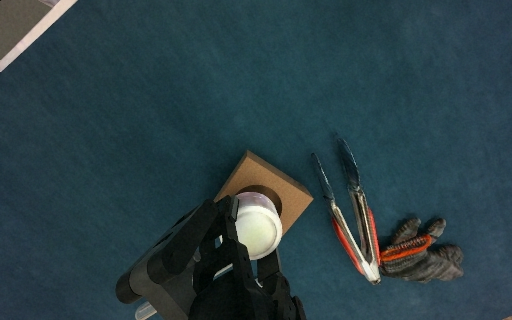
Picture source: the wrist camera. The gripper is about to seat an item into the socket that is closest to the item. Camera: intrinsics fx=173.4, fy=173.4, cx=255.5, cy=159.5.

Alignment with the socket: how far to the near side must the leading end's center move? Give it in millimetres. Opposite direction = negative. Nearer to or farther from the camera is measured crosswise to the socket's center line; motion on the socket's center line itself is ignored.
3
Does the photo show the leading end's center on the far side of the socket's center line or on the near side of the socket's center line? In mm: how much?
far side, 3 mm
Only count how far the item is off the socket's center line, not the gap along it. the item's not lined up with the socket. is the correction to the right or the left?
to the right
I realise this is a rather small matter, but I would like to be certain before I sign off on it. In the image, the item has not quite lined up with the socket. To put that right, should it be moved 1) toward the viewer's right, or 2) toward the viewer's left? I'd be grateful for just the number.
1
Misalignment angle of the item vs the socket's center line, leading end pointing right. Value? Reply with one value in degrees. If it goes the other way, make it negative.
-3
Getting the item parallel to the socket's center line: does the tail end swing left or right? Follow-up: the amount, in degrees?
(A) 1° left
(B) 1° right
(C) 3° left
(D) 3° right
C
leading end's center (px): (249, 216)
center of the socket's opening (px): (256, 208)
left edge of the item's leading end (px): (222, 218)
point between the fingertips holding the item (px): (248, 226)
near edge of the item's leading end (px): (248, 191)
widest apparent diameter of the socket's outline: 52 px
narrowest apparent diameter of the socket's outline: 46 px
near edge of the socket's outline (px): (255, 184)
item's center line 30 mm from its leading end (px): (251, 233)
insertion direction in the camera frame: [-0.03, -0.28, 0.96]
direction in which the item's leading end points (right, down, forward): [-0.09, -0.23, 0.97]
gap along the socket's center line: 10 mm
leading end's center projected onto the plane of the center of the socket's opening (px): (249, 211)
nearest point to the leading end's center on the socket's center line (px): (256, 213)
